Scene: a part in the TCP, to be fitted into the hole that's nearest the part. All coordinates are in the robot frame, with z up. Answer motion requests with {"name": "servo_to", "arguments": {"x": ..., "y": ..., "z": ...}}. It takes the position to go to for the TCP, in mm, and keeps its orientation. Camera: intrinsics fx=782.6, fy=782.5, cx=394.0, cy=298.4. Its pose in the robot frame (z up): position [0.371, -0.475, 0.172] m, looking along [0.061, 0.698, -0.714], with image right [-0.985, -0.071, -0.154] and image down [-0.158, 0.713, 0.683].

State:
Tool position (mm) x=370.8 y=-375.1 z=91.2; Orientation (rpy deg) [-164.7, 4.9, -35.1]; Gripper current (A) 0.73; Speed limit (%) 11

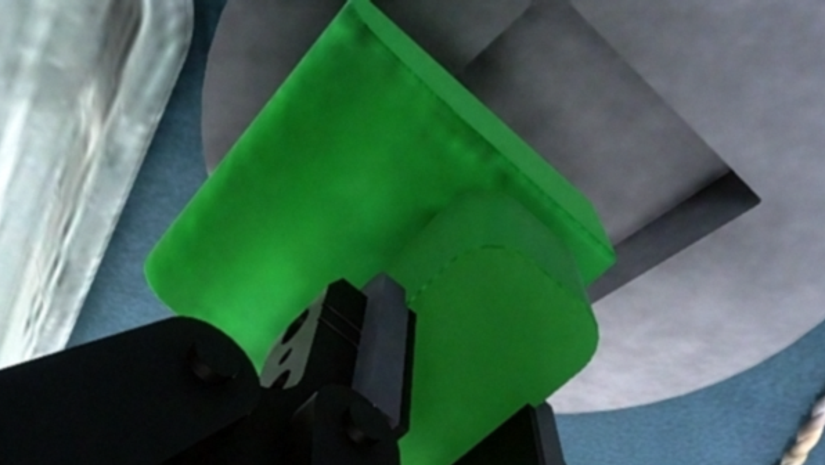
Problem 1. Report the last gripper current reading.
0.73 A
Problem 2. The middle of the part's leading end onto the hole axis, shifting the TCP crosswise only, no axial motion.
{"name": "servo_to", "arguments": {"x": 337.0, "y": -373.5, "z": 91.2}}
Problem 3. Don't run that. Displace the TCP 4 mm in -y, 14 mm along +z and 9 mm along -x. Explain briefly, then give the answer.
Now at x=370.8 y=-375.1 z=91.2
Move by x=-9.0 y=-4.0 z=14.0
x: 370.8 - 9.0 = 361.8
y: -375.1 - 4.0 = -379.1
z: 91.2 + 14.0 = 105.2
=> {"name": "servo_to", "arguments": {"x": 361.8, "y": -379.1, "z": 105.2}}
